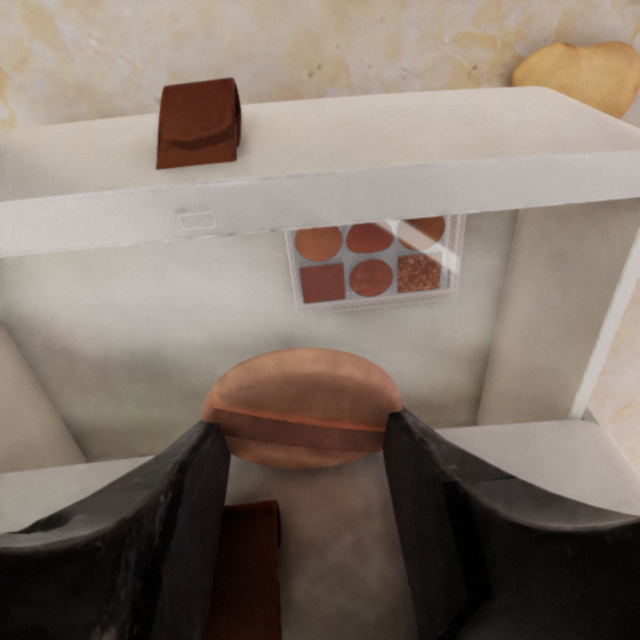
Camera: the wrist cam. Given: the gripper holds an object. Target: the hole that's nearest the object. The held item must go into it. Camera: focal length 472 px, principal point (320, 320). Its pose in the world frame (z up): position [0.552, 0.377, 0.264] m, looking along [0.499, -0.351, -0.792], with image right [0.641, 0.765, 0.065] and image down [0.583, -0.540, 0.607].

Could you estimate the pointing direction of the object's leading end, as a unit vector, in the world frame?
[-0.14, 0.13, -0.98]
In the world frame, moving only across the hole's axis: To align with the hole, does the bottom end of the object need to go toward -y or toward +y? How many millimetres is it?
11.5 mm -y
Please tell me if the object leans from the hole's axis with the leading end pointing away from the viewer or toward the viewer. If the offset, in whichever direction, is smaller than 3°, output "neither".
Toward
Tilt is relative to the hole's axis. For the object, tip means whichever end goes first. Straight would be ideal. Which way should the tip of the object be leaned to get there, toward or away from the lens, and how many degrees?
Away from the lens, 11°
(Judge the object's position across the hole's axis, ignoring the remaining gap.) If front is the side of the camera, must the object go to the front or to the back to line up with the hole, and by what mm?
To the front, 5.8 mm.
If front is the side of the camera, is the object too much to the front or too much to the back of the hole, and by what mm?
Too much to the back, 5.8 mm.
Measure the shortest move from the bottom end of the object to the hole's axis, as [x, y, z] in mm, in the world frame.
[-19.7, -11.5, 0.0]
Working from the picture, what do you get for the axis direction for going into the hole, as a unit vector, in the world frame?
[0.00, 0.00, -1.00]
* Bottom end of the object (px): (304, 402)
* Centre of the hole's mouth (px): (233, 360)
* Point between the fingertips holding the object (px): (304, 403)
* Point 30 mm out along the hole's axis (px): (224, 438)
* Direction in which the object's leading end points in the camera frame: [-0.05, -0.75, 0.66]
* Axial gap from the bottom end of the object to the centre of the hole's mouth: 11.8 mm
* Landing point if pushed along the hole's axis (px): (303, 375)
